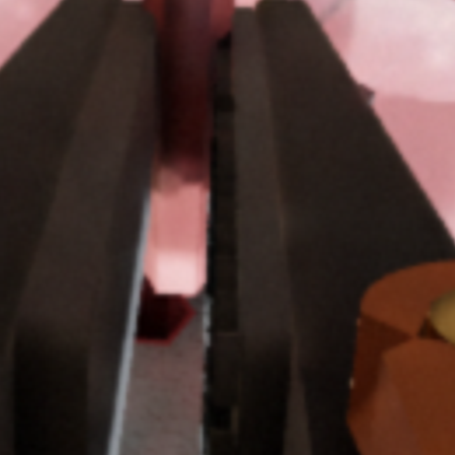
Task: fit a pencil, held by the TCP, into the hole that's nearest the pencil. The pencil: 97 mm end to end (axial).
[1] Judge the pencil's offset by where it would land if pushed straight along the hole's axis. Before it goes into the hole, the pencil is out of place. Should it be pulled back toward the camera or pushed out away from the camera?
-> Pulled back

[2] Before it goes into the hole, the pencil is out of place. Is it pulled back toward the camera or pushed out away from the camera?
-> Pushed out

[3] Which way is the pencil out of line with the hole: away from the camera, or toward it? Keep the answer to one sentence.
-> It is out of line away from the camera.

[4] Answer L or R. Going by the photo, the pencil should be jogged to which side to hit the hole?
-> L

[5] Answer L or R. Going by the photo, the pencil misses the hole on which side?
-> R

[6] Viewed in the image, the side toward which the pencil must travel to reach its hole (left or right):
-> Left
